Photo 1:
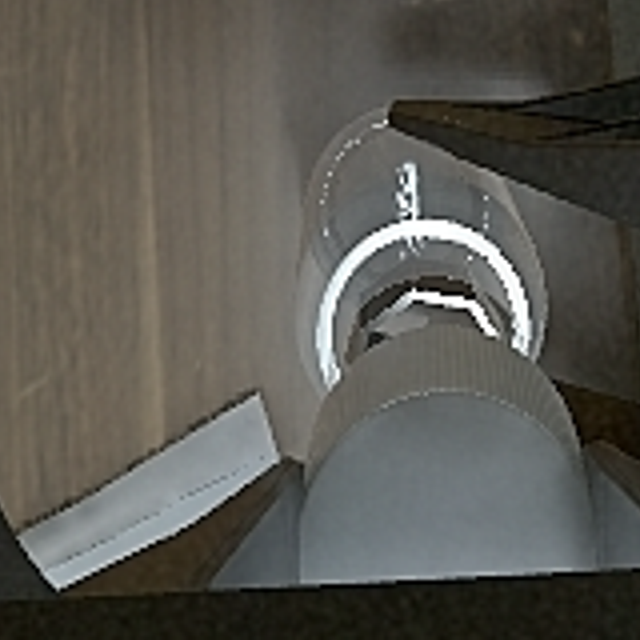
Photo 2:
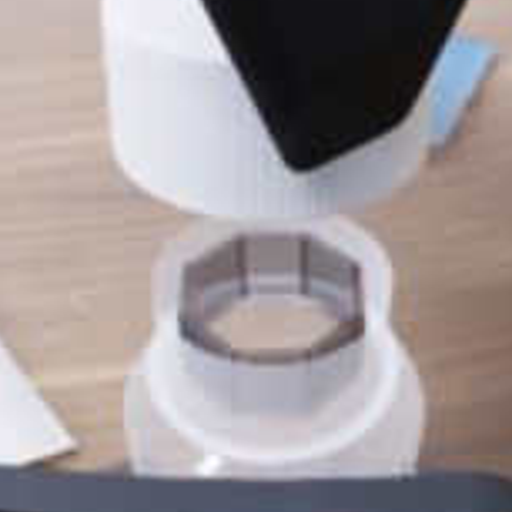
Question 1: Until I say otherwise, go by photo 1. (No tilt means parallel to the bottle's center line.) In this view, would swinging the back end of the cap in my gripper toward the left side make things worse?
Yes
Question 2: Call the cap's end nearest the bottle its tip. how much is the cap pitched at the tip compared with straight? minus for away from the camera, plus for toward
-2°
